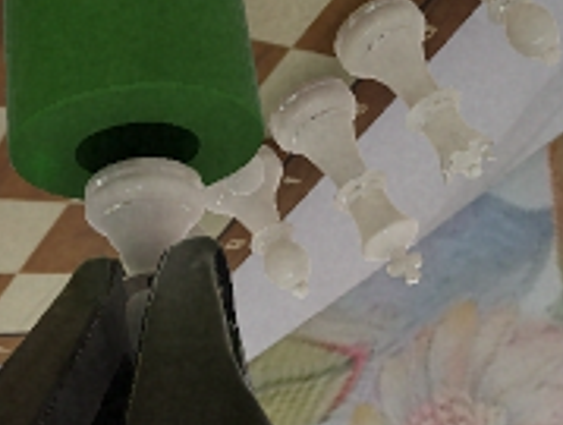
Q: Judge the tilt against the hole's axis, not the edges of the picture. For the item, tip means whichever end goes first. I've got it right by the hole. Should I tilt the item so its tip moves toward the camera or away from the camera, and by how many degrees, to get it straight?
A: Tip toward the camera, 6°
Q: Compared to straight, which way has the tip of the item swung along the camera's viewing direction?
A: Away from the camera
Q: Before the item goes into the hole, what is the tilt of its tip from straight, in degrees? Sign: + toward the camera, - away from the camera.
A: -6°
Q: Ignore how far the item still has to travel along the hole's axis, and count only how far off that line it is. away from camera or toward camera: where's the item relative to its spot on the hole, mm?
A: away from camera, 4.2 mm
